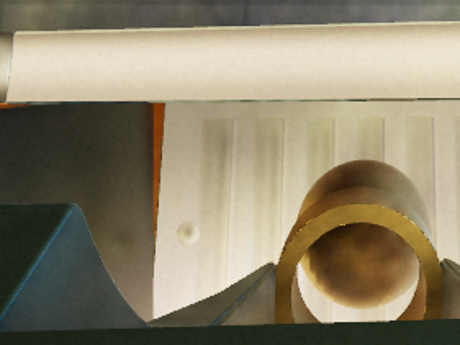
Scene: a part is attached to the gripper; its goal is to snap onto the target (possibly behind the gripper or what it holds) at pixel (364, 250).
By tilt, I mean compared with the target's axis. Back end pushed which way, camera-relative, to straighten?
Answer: Toward the camera.
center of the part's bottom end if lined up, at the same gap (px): x=364, y=253
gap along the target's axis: 2.5 mm
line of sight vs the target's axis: 16 degrees
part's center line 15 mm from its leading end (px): x=359, y=293
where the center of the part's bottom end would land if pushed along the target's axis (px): x=358, y=265
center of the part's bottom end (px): x=358, y=268
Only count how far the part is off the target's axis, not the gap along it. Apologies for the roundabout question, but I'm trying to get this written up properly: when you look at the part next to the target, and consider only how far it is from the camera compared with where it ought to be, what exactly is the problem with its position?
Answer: It's too far from the camera
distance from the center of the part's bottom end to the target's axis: 3.9 mm
